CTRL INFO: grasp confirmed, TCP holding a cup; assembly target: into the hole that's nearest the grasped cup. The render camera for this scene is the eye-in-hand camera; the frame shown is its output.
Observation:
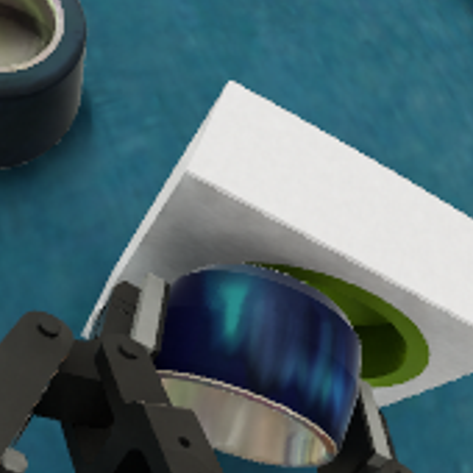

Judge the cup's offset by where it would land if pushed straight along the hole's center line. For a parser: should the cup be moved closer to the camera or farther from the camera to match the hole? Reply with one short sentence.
It should be moved farther from the camera.
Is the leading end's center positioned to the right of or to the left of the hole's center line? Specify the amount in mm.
14 mm left
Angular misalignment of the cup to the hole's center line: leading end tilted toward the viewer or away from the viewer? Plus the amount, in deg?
0°
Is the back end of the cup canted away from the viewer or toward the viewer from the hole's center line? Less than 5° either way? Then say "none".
none
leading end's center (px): [268, 309]
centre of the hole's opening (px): [308, 333]
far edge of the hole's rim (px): [294, 368]
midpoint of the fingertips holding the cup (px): [245, 357]
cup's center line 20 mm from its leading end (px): [246, 371]
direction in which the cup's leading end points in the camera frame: [0.32, -0.81, 0.50]
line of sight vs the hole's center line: 65°
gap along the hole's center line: 7 mm
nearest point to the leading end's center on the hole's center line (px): [302, 352]
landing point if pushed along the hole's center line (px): [275, 289]
